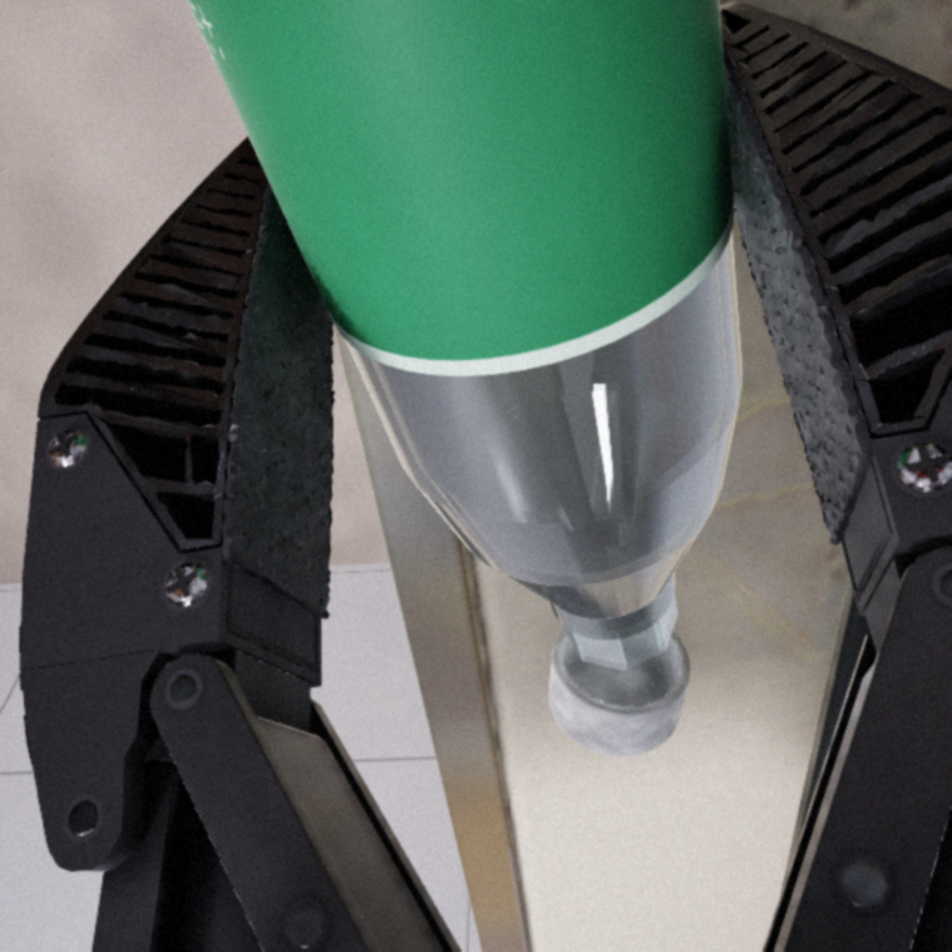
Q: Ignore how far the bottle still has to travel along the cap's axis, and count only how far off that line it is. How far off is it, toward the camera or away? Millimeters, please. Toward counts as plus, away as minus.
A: -3.5 mm
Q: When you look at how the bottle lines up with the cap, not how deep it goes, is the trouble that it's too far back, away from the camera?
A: Yes
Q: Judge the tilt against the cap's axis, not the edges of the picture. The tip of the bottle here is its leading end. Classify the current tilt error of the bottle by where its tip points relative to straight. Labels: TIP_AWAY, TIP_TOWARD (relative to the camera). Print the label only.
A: TIP_AWAY
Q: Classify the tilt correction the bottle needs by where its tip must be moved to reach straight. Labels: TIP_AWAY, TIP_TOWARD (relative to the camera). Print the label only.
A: TIP_TOWARD
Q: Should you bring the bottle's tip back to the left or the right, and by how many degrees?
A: The left, 13°
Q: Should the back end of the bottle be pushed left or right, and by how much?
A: Right, 13°
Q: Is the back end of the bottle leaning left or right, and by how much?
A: Left, 13°
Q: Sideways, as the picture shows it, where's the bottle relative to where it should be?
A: Too far left
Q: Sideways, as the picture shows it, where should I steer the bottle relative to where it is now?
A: Further right
